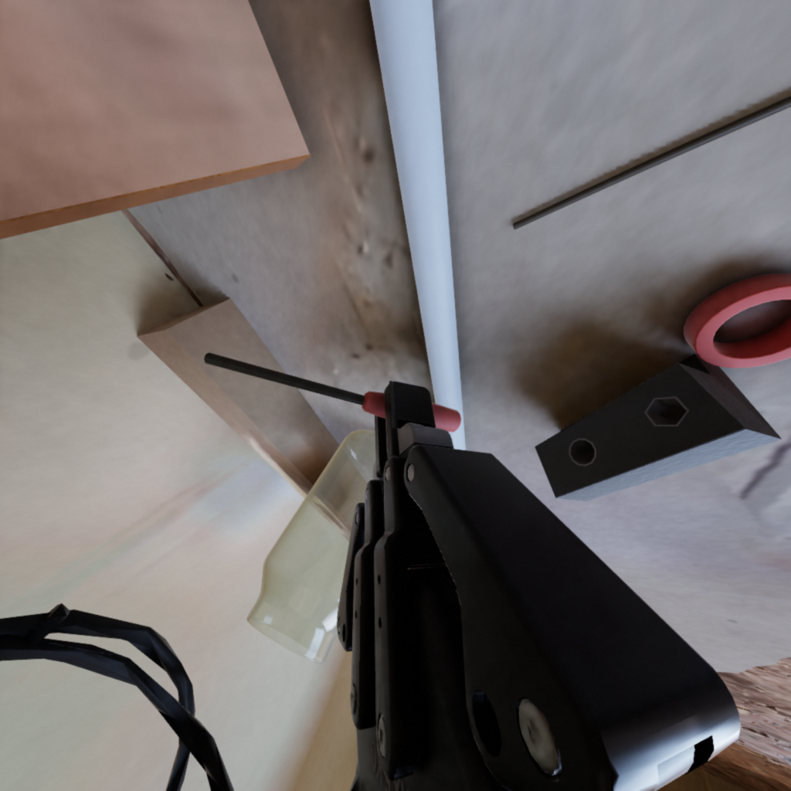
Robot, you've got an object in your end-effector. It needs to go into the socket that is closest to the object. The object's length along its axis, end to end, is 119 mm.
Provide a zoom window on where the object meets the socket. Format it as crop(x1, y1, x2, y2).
crop(350, 280, 700, 630)
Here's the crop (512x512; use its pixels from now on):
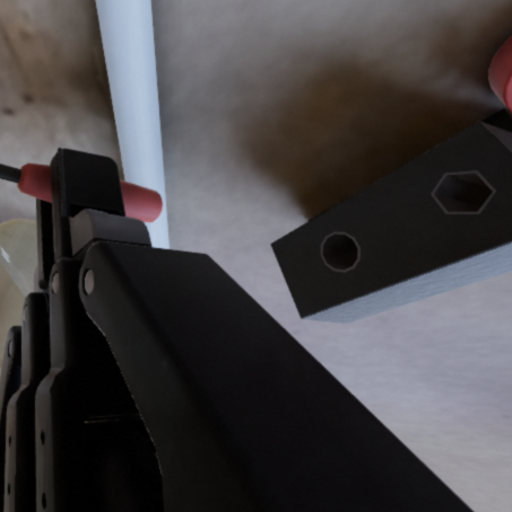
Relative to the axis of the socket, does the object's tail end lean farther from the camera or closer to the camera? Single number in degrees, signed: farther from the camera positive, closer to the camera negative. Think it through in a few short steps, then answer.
If it were straight, the object would be seen about 59° from end-on
It's seen about 60° from end-on
Its tail end leans 60 - 59 = 1° farther from the camera, so its leading end points closer to the camera
Answer: 1
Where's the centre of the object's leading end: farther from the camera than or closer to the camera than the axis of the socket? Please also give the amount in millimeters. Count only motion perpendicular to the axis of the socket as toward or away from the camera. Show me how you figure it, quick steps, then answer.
Leading end at (156, 208), socket at (339, 251)
Gap along the axis ≈ 115.1 mm
Pushed straight in, it lands at (377, 249)
Its miss has a component of 37.9 px closer to the camera
Scale that way ≈ 2.25 px/mm
Offset = 37.9 / 2.25 = 16.8 mm
Answer: Closer, 16.8 mm
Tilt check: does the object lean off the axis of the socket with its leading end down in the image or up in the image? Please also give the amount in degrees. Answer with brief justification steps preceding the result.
Leading end at (156, 208)
50 mm back along its center line: (24, 175)
If it were straight, that would be at (23, 183)
The difference has a component of 8.4 px up in the image
At about 3.05 px/mm, that's 8.4 / 3.05 = 2.8 mm
Its tail end leans asin(2.8 / 50) = 3° that way, so its leading end points down in the image
Answer: Down, 3°
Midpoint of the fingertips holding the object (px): (74, 174)
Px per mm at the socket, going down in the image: 2.0
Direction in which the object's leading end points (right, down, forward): [0.93, 0.25, 0.26]
